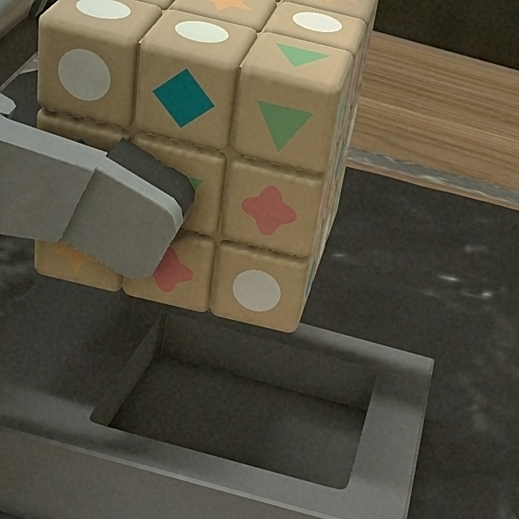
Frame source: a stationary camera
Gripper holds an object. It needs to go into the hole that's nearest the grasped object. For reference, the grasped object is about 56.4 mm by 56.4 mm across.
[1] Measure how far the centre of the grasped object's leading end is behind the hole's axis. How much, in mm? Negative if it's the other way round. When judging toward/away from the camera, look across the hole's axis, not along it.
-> +3.1

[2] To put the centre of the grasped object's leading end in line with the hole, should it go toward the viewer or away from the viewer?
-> Toward

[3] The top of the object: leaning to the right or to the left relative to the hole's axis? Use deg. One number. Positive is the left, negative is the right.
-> +3

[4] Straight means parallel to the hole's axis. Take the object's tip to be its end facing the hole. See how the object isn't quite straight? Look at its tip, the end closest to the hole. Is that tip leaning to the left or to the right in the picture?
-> Right

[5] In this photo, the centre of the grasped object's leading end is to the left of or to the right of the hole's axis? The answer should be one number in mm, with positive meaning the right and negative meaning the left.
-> -17.7

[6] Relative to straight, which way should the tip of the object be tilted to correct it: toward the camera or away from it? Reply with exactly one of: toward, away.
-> toward

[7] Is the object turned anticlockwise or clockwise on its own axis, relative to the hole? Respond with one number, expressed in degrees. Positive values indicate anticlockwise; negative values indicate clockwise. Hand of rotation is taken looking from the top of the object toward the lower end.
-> +1

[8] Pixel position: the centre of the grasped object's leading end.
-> [197, 242]

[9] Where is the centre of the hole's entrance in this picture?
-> [246, 393]

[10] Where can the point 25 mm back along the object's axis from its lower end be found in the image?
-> [209, 143]

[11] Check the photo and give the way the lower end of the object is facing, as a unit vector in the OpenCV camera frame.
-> [-0.19, 0.79, 0.59]

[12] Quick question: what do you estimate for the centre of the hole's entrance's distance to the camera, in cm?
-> 27.8 cm

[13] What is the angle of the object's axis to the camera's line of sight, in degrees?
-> 59

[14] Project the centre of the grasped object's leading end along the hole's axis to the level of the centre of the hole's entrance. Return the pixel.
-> [174, 373]

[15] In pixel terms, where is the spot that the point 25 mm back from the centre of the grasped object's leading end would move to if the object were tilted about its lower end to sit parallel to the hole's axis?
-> [215, 138]
